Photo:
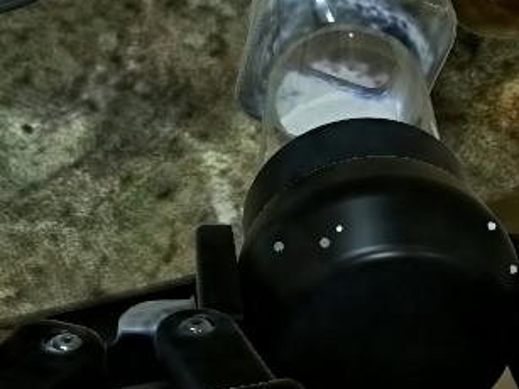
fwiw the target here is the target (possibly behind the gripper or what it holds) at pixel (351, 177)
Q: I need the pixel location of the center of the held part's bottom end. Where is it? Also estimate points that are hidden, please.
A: [358, 220]
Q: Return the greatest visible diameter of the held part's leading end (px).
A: 231
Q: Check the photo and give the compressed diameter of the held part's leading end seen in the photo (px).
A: 190
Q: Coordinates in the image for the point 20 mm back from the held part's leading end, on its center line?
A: [371, 279]
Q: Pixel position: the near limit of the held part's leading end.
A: [352, 117]
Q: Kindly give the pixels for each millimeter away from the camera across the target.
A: 3.6
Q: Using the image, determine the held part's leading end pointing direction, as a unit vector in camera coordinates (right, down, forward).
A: [0.01, -0.45, 0.89]
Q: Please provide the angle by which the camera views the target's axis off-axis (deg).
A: 33
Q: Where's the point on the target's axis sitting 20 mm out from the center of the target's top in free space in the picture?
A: [353, 227]
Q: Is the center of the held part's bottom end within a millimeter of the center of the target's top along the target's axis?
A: no
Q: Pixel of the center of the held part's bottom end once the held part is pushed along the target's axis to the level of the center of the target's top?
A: [354, 151]
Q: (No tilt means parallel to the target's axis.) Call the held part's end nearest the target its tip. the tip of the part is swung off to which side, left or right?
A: left
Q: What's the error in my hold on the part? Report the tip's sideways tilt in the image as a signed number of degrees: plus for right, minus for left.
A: -5°
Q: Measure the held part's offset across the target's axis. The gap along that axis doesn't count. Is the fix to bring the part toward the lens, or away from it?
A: Away from the lens, 7.0 mm.
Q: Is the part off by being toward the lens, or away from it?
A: Toward the lens, 7.0 mm.
